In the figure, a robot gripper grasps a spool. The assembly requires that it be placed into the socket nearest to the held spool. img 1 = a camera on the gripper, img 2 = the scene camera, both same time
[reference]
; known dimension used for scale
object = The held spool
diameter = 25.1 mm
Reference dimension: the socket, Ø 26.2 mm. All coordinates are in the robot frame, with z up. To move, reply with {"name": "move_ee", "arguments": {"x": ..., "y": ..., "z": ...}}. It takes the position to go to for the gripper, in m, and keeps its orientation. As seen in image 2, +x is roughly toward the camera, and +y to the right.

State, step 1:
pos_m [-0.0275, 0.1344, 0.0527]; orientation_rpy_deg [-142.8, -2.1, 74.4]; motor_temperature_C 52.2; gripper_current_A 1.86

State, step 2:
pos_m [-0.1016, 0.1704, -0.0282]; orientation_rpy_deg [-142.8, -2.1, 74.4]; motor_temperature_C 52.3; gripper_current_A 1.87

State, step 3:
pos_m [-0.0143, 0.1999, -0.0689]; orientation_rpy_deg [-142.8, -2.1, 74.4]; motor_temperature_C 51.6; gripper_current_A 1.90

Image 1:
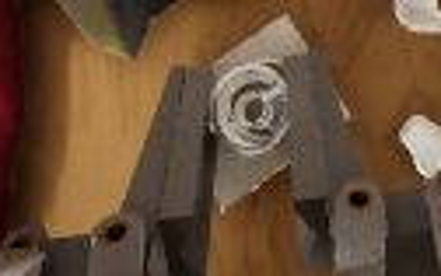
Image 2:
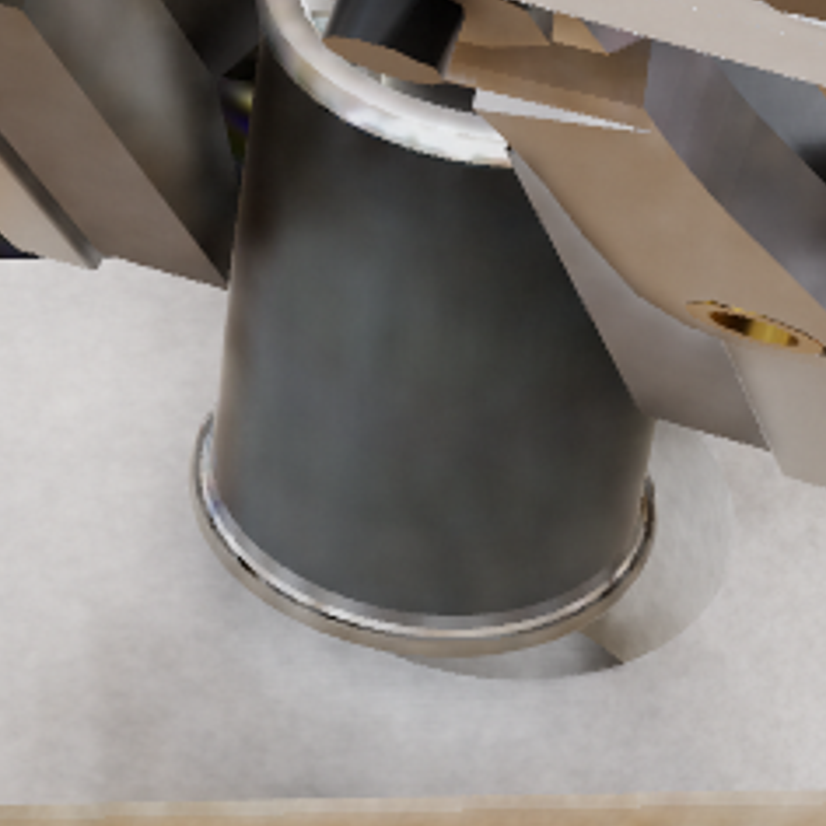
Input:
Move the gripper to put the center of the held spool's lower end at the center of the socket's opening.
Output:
{"name": "move_ee", "arguments": {"x": -0.0172, "y": 0.2039, "z": -0.0715}}
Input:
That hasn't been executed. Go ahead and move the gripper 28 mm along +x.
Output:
{"name": "move_ee", "arguments": {"x": 0.0137, "y": 0.1999, "z": -0.0689}}
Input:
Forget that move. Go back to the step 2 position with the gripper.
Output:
{"name": "move_ee", "arguments": {"x": -0.1016, "y": 0.1704, "z": -0.0282}}
